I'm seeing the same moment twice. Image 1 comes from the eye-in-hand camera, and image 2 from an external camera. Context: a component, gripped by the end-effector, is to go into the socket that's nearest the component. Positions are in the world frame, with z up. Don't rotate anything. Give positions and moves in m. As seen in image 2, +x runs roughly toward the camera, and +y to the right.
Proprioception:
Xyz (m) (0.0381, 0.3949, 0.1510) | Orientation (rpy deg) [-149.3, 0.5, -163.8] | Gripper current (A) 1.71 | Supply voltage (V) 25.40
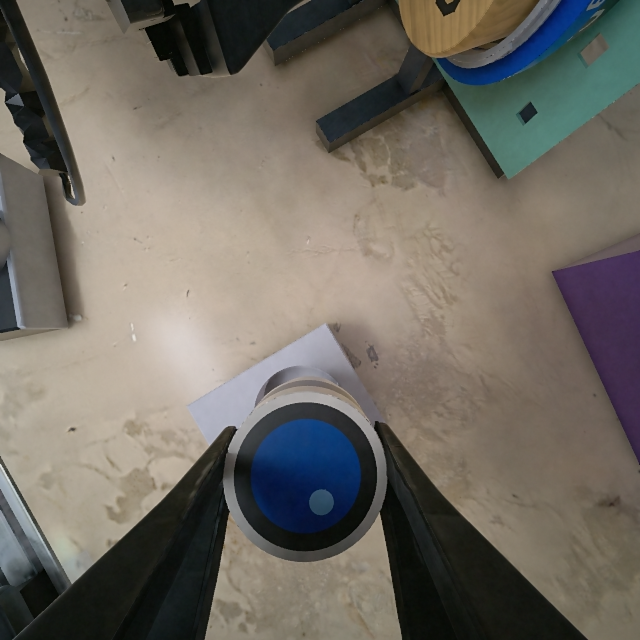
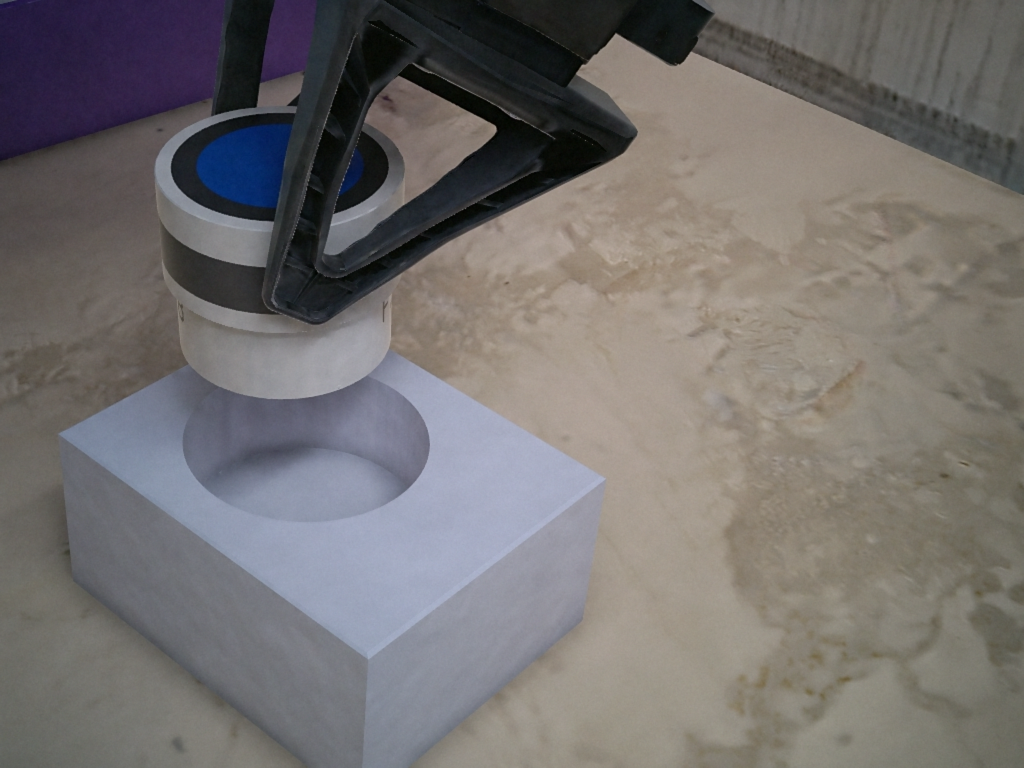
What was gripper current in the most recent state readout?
1.71 A

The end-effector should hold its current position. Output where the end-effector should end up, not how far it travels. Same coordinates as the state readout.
(0.0381, 0.3949, 0.1510)
